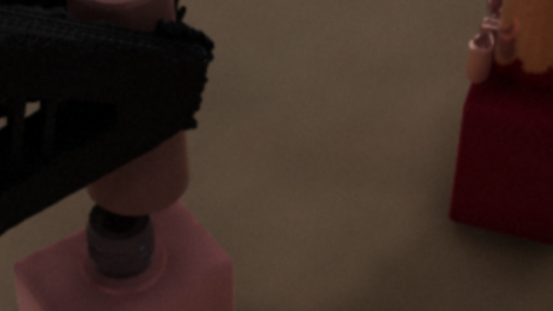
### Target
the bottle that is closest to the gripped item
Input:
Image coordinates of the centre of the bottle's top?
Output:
(119, 217)
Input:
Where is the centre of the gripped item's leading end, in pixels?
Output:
(137, 175)
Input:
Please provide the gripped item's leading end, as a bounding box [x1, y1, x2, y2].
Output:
[84, 137, 189, 215]
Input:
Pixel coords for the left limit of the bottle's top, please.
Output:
(87, 219)
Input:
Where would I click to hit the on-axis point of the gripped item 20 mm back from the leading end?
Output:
(128, 88)
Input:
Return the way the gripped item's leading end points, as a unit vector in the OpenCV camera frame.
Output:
[0.05, 0.68, 0.73]
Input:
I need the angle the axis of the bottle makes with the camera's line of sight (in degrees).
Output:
42
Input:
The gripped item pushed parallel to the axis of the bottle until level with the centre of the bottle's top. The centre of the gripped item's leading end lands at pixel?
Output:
(138, 200)
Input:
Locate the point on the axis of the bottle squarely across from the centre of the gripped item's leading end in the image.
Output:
(117, 192)
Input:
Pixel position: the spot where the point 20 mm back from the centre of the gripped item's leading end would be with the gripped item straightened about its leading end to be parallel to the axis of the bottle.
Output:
(131, 87)
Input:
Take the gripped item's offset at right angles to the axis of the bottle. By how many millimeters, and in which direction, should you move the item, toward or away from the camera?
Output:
3.4 mm toward the camera
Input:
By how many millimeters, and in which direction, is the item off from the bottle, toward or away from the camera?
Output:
3.4 mm away from the camera
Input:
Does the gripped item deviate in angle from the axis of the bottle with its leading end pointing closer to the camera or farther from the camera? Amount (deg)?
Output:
1 degree farther
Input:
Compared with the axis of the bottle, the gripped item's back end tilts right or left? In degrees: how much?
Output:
1 degree left
